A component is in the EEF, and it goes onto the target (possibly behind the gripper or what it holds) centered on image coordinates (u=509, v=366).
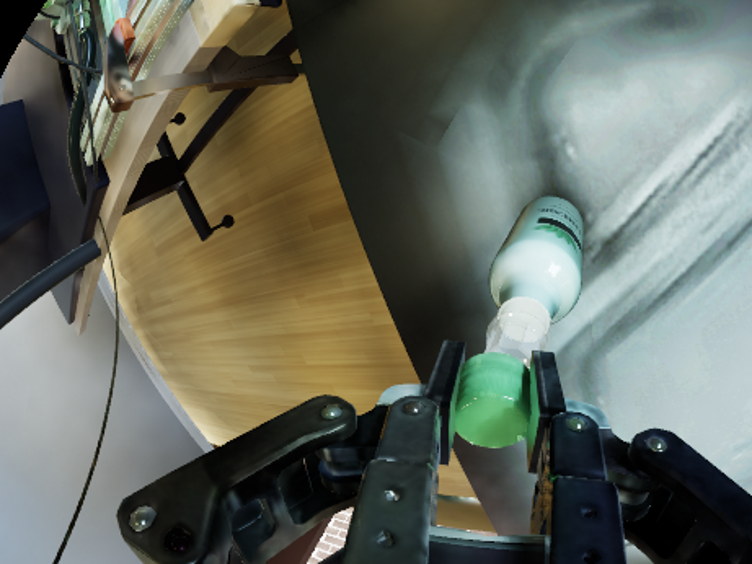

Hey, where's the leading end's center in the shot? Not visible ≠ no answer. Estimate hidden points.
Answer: (494, 380)
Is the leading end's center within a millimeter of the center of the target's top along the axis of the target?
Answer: No
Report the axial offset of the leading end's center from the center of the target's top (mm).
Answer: 11.9 mm
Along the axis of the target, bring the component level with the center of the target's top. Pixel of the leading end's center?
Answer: (501, 359)
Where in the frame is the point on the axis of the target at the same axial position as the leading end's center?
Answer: (502, 388)
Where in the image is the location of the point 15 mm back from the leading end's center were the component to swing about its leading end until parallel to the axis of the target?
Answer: (483, 412)
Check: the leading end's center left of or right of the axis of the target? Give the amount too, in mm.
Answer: Left, 3.5 mm
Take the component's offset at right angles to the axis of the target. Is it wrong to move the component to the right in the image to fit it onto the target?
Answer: No
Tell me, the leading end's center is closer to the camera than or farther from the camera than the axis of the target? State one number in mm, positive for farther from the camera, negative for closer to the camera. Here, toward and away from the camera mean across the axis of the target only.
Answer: -2.2
